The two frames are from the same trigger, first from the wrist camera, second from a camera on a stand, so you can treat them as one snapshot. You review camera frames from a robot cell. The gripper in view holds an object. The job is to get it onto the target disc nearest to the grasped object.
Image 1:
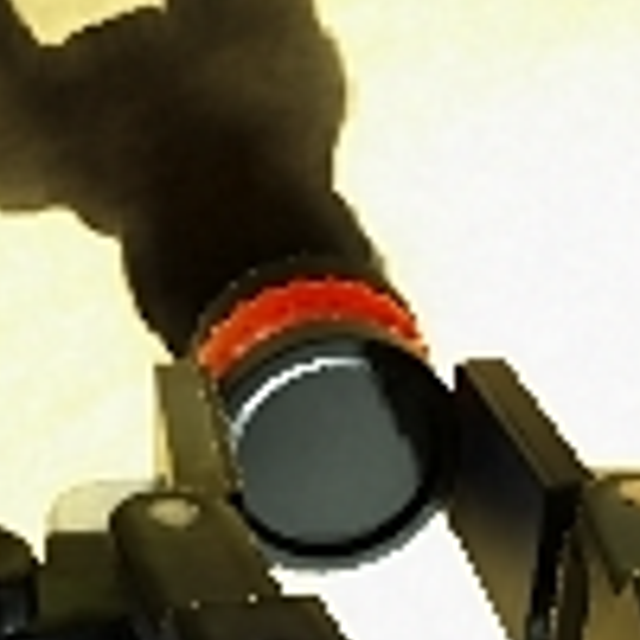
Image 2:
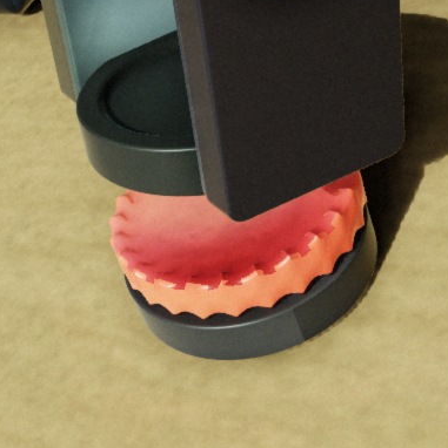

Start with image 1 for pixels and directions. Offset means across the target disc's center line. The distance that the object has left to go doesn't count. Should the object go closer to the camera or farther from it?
Farther
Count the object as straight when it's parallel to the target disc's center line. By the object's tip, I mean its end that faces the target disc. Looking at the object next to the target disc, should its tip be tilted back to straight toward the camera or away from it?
Its tip should be tilted back toward the camera.
